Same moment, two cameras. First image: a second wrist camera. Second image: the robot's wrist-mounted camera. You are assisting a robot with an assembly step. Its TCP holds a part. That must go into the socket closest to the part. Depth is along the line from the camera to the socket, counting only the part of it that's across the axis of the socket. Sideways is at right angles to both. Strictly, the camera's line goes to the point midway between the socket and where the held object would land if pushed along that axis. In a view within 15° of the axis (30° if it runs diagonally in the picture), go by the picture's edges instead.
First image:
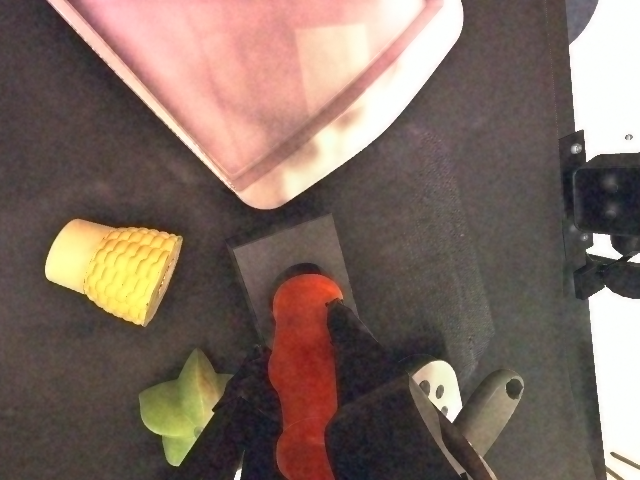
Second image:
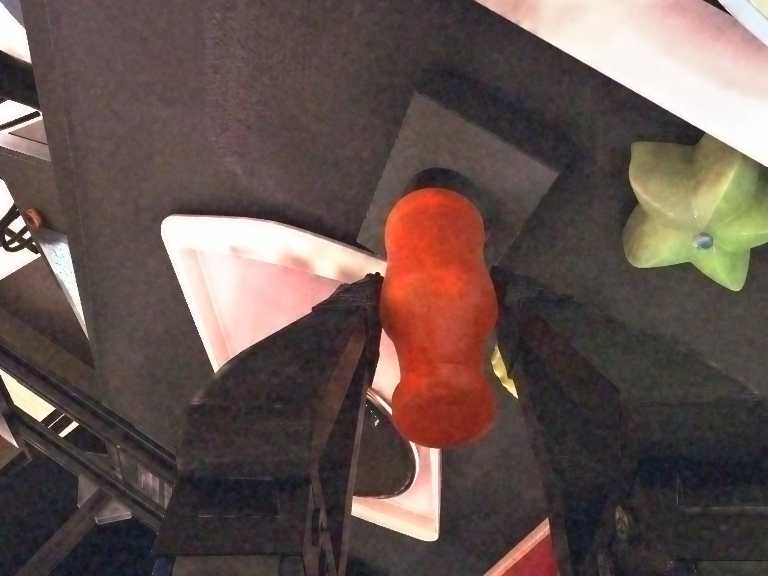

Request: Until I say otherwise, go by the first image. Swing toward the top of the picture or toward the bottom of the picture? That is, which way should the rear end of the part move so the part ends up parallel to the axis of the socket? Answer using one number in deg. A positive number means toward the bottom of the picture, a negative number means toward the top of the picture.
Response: -15
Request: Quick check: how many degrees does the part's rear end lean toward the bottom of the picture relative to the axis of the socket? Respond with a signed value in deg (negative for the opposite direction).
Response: 15
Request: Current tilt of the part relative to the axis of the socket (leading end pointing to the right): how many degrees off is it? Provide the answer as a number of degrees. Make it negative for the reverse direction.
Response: 18
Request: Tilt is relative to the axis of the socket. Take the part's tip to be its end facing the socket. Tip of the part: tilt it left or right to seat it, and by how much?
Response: Left by 18°
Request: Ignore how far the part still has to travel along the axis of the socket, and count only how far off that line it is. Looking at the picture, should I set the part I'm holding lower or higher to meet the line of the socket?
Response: lower
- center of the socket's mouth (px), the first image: [301, 295]
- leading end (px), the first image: [308, 300]
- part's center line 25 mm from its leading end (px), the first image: [309, 339]
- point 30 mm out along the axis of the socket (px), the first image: [326, 319]
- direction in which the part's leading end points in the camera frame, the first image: [-0.05, -0.45, 0.89]
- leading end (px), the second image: [434, 228]
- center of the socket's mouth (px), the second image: [445, 212]
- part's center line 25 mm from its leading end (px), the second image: [437, 275]
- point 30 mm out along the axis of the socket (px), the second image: [407, 262]
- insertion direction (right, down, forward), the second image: [0.44, -0.57, 0.69]
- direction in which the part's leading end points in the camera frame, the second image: [0.04, -0.61, 0.79]
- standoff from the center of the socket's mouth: 9 mm
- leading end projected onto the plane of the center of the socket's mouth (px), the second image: [444, 214]
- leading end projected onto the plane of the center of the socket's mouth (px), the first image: [301, 294]
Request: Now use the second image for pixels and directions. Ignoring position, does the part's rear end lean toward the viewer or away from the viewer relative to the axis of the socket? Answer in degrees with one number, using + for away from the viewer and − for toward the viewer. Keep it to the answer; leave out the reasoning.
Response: -13
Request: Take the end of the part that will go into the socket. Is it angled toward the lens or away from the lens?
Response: Away from the lens
